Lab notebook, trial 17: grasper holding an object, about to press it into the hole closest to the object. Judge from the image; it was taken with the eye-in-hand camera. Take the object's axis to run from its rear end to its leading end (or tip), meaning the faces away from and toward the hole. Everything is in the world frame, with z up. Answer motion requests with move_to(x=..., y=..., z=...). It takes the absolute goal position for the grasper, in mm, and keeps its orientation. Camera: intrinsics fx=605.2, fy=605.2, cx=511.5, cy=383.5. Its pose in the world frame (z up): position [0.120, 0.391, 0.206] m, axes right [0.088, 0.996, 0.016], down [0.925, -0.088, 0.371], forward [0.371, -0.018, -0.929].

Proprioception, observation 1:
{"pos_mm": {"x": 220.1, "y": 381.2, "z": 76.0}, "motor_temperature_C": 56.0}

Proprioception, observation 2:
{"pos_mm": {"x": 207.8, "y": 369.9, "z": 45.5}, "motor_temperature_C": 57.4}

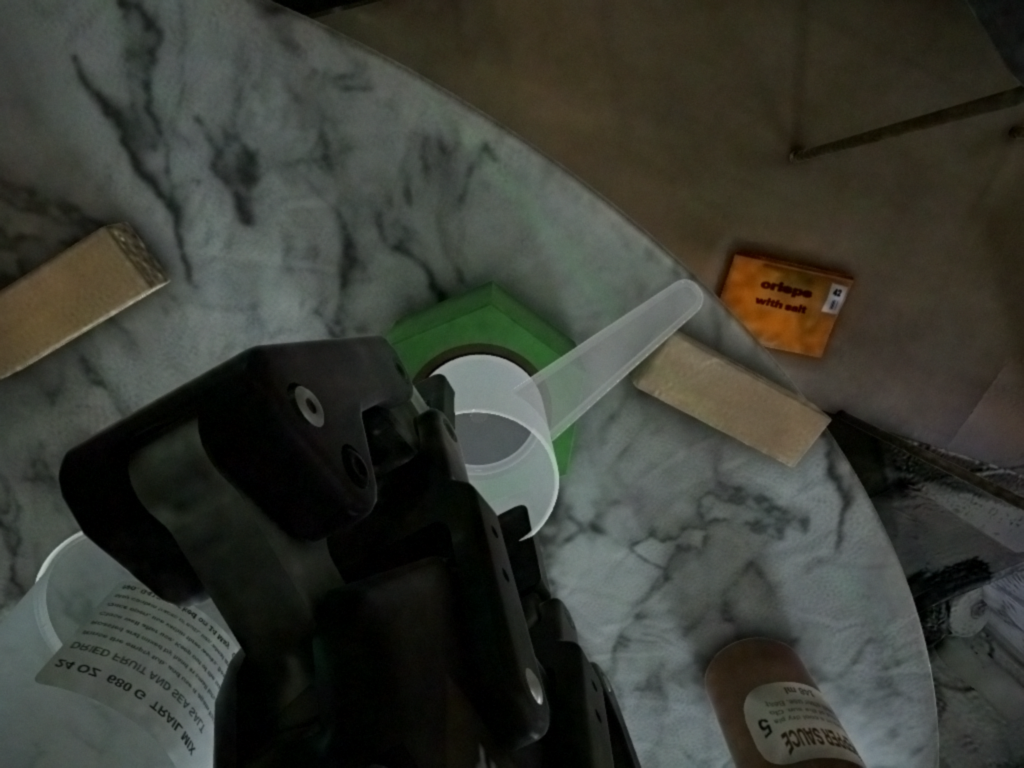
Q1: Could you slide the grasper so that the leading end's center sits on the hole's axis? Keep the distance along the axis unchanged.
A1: move_to(x=209.6, y=369.1, z=45.5)
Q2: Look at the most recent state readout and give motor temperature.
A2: 57.4 C
